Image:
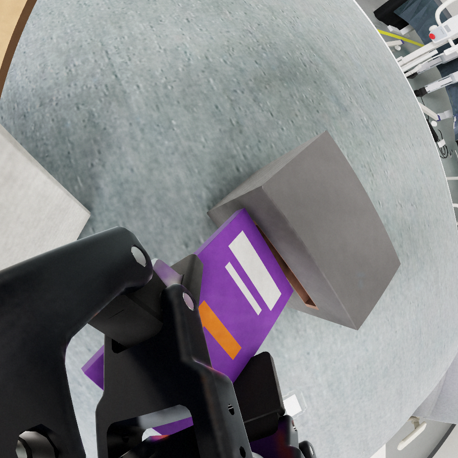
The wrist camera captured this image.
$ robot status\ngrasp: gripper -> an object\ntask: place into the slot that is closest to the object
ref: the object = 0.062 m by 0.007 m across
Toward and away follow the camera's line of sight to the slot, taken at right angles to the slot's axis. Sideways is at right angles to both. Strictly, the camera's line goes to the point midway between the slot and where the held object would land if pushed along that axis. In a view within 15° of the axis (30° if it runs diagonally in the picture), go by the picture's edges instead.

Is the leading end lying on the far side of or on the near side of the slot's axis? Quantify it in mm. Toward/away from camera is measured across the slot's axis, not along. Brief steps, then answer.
Leading end at (267, 252), slot at (284, 268)
Gap along the axis ≈ 4.1 mm
Pushed straight in, it lands at (271, 248)
Its miss has a component of 5.5 px to the near side
Scale that way ≈ 0.61 px/mm
Offset = 5.5 / 0.61 = 9.0 mm
Answer: near side, 9.0 mm
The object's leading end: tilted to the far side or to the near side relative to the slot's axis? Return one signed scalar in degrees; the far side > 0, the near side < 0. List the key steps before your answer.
If it were straight, the object would be seen about 69° from end-on
It's seen about 49° from end-on
Its back end leans 69 - 49 = 20° to the near side, so its leading end points to the far side
Answer: 20
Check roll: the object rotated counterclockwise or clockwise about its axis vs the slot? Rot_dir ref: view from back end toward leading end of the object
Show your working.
Across its leading end, its midline runs from (240, 209) to (289, 291)
Matched to the slot, that would run from (235, 211) to (294, 290)
So it's rolled about 7° clockwise
Answer: clockwise
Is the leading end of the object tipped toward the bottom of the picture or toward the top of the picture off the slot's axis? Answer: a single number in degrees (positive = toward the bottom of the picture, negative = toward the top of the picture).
-7
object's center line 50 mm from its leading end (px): (220, 315)
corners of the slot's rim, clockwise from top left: (247, 226), (257, 224), (316, 306), (305, 303)
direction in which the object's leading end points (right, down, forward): [0.58, -0.62, 0.53]
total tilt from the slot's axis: 22°
